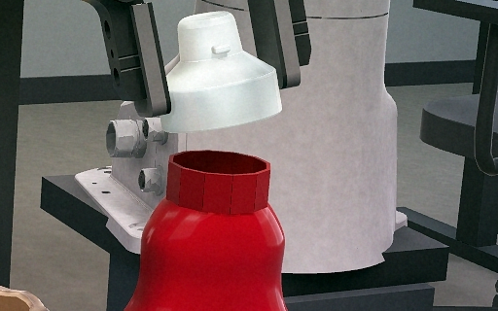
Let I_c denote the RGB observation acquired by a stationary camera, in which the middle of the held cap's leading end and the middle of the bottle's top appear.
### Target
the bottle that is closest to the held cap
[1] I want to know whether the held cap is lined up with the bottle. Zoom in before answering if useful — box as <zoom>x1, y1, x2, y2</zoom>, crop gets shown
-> <zoom>50, 0, 330, 280</zoom>
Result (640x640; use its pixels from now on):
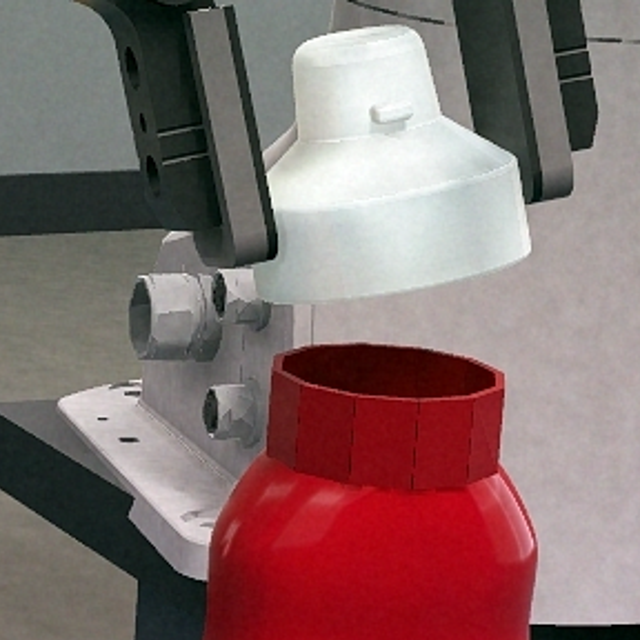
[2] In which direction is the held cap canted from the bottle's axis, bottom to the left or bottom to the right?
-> right
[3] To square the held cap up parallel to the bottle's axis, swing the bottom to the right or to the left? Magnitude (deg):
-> 14 deg left
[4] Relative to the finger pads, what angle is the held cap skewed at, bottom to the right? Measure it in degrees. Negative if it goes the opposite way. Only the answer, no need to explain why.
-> 0
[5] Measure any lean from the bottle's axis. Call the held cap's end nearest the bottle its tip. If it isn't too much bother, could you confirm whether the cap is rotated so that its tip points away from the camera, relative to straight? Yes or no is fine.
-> No
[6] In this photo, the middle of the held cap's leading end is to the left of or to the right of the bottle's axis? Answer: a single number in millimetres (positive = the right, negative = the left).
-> -0.3
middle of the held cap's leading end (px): (394, 274)
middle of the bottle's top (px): (388, 371)
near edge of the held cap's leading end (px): (390, 297)
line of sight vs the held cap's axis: 81 deg
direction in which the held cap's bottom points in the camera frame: [0.16, 0.97, 0.17]
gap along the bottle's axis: 14.2 mm
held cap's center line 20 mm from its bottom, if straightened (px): (404, 142)
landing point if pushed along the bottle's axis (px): (387, 366)
